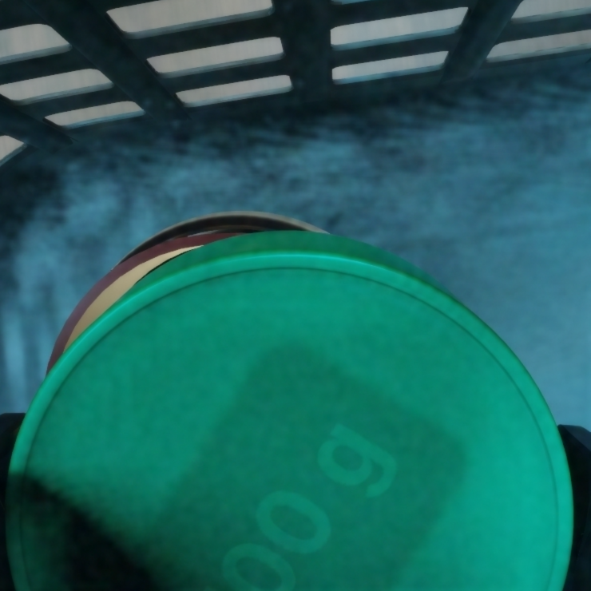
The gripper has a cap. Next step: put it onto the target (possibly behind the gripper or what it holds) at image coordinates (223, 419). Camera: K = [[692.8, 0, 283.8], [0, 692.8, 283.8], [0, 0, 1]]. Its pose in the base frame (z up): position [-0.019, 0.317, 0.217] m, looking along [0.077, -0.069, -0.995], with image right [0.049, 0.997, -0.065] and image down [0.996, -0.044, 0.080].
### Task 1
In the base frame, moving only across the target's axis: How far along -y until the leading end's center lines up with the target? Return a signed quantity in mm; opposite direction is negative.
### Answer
10.7
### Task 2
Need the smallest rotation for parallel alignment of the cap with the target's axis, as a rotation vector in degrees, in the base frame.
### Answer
[3, -4, 0]
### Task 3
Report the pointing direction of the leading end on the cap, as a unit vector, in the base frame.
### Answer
[-0.08, -0.06, -1.00]
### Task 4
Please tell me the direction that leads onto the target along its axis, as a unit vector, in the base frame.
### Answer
[0.00, 0.00, -1.00]
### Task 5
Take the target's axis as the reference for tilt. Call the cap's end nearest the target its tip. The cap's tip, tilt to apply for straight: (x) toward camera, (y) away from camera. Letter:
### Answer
y
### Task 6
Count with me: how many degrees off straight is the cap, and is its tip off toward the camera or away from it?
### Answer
3 degrees, toward the camera.
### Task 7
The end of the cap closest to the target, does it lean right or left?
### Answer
It leans left.
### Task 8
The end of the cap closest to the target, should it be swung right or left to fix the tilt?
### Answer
It should be swung right.
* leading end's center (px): (288, 464)
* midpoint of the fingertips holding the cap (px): (288, 451)
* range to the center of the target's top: 11.3 cm
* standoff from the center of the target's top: 10.0 mm
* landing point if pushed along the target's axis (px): (292, 443)
